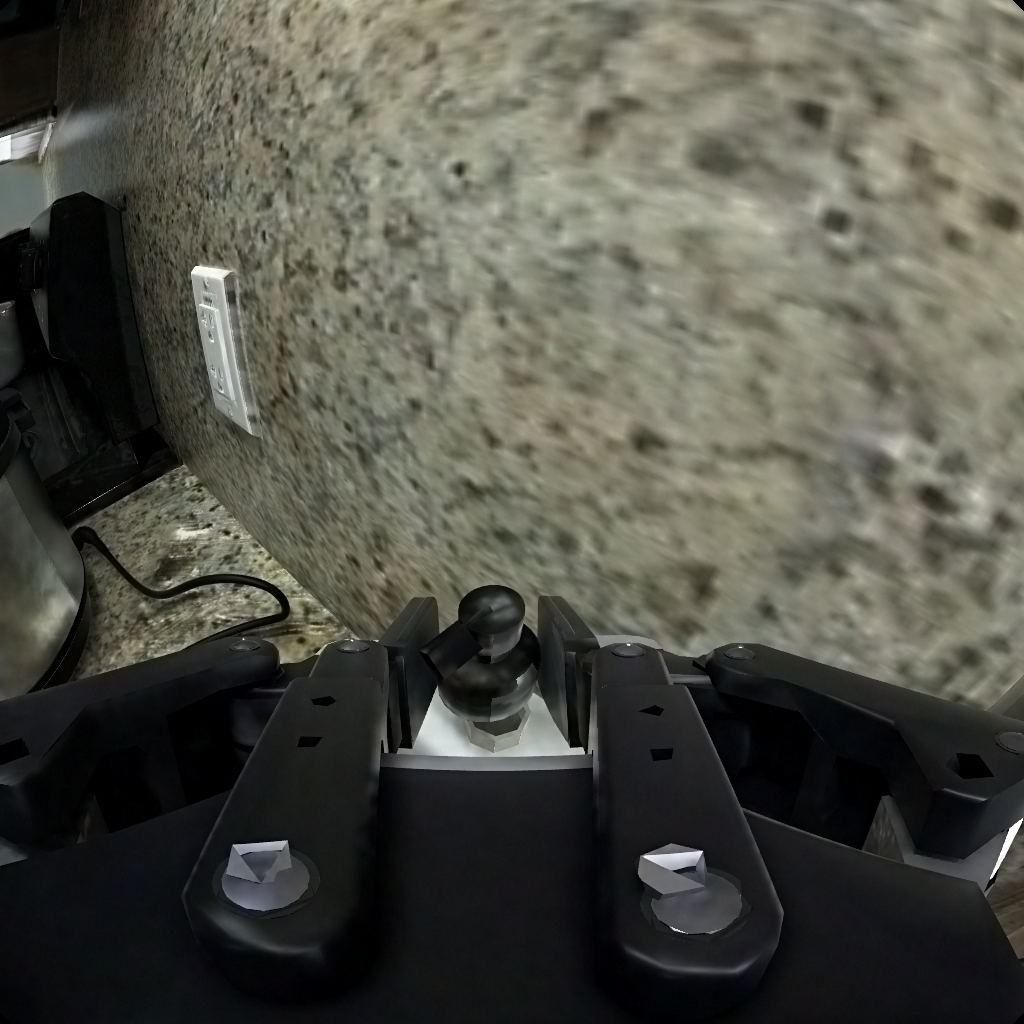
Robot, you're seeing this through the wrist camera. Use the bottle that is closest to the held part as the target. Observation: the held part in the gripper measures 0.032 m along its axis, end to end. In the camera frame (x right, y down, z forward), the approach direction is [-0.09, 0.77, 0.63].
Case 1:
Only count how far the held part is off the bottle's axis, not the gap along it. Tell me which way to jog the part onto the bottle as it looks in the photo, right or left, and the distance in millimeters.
Right, 3.6 millimeters
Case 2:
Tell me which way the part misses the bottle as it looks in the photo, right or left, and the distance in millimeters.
Left, 3.6 millimeters
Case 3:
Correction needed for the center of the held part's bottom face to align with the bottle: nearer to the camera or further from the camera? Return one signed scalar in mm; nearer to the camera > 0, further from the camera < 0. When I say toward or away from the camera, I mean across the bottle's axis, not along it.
-2.0
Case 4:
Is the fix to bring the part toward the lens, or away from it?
Away from the lens, 2.0 mm.
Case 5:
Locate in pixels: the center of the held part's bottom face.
(486, 681)
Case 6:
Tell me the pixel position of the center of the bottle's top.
(496, 710)
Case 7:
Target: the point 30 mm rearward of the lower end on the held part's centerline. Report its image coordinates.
(491, 608)
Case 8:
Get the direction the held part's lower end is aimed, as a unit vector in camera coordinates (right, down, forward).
[-0.07, 0.77, 0.64]
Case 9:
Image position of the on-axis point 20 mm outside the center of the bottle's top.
(501, 674)
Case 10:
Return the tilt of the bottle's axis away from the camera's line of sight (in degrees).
28 deg
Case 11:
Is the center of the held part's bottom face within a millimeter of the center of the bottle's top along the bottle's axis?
no
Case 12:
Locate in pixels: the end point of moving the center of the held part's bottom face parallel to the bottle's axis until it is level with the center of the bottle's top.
(483, 714)
